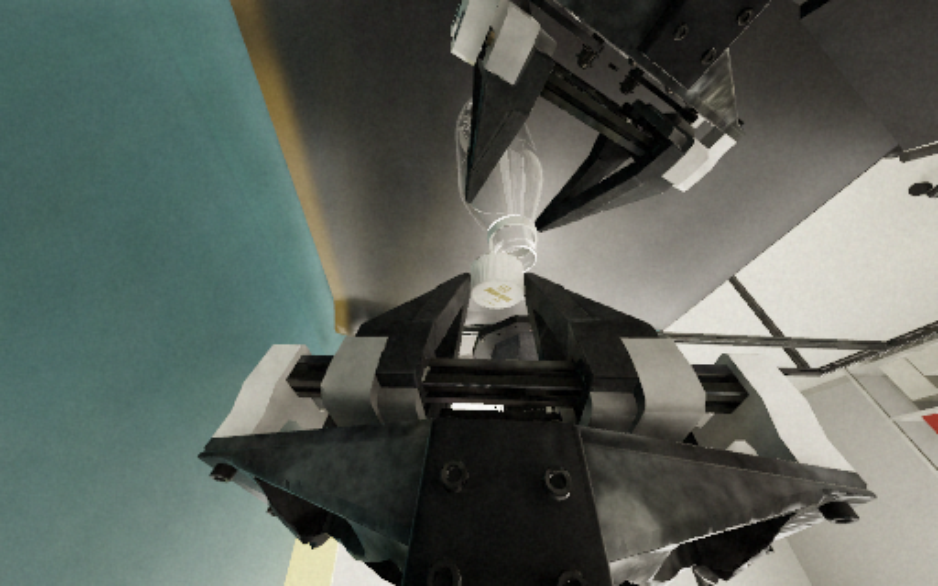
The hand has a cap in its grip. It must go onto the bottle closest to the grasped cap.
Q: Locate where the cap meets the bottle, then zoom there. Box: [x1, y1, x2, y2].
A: [430, 150, 620, 340]
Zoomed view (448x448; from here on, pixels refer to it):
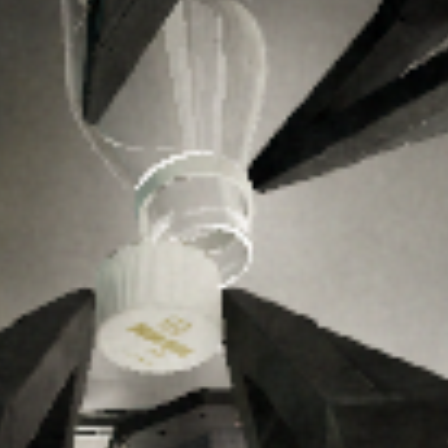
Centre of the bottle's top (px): (203, 260)
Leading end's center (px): (157, 280)
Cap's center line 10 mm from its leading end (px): (158, 313)
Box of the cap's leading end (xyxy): [95, 238, 220, 316]
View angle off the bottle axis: 46°
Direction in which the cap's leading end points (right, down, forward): [0.05, -0.83, 0.56]
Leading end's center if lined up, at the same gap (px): (207, 274)
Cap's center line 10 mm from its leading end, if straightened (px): (162, 310)
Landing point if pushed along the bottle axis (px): (155, 265)

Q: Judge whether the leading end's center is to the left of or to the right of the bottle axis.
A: Left

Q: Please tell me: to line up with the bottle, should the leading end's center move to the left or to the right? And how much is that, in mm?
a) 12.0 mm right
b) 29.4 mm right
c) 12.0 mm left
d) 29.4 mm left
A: a

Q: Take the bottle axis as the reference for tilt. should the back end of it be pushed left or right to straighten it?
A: right
